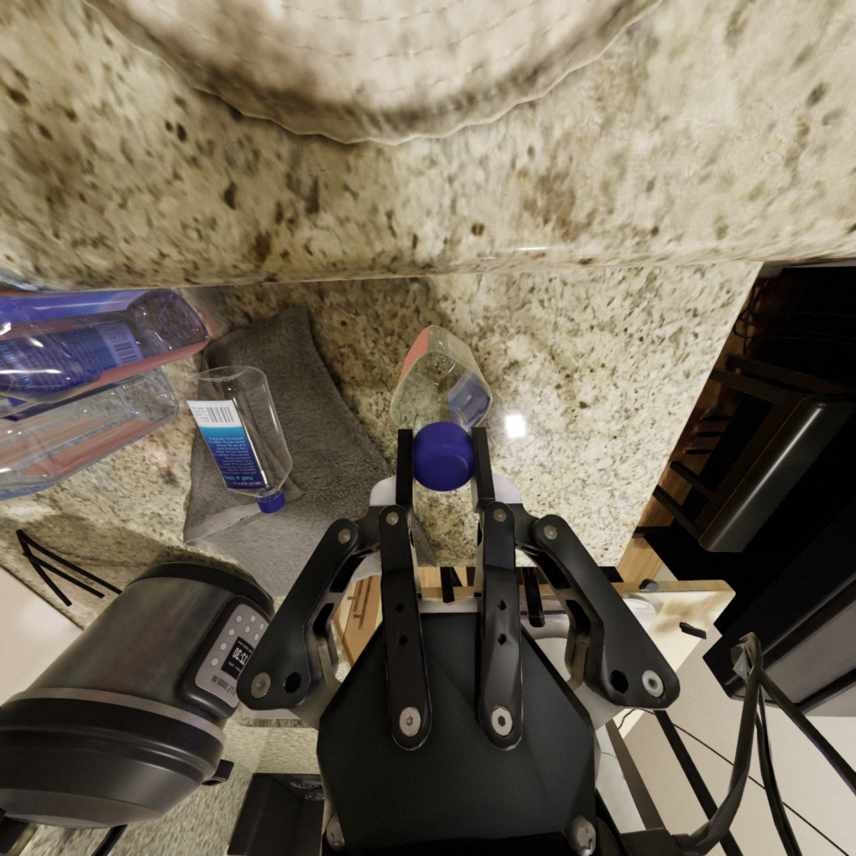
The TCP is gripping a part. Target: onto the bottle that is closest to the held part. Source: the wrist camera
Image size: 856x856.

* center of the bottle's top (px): [441, 441]
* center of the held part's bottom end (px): [442, 446]
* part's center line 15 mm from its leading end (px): [443, 465]
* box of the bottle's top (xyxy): [418, 420, 465, 460]
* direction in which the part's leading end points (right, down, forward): [0.01, -0.53, 0.85]
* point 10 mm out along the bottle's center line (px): [442, 451]
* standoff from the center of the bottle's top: 5.4 mm
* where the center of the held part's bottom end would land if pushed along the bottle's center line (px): [441, 441]

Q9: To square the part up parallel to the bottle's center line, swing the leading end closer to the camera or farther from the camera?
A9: farther

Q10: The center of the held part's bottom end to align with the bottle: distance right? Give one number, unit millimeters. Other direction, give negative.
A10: +0.1
